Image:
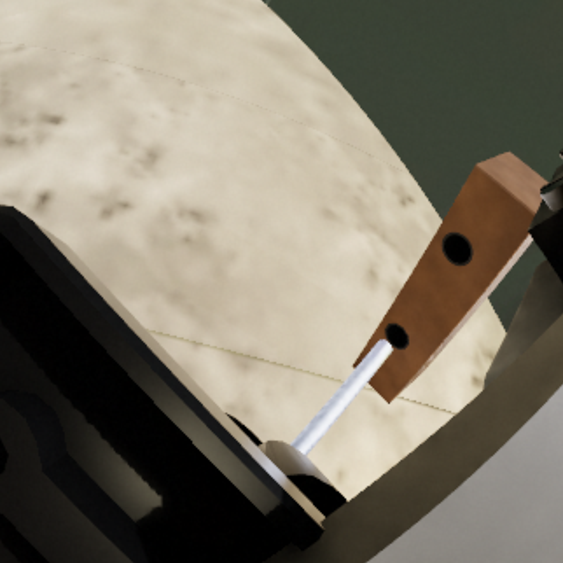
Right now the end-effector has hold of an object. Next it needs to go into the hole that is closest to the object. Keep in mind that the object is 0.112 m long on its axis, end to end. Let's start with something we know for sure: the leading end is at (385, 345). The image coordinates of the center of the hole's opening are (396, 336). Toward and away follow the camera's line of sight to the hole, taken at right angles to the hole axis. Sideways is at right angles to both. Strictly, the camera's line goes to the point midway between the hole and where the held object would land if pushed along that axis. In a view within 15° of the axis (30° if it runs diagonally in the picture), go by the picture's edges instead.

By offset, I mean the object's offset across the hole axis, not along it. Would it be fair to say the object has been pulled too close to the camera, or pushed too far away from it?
pulled
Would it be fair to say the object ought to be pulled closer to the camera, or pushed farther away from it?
pushed
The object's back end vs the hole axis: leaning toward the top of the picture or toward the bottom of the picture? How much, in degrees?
Down, 10°
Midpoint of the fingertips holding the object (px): (220, 534)
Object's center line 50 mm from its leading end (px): (301, 447)
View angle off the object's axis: 51°
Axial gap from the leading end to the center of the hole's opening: 8.8 mm
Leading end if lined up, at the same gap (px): (383, 347)
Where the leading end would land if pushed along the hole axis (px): (399, 334)
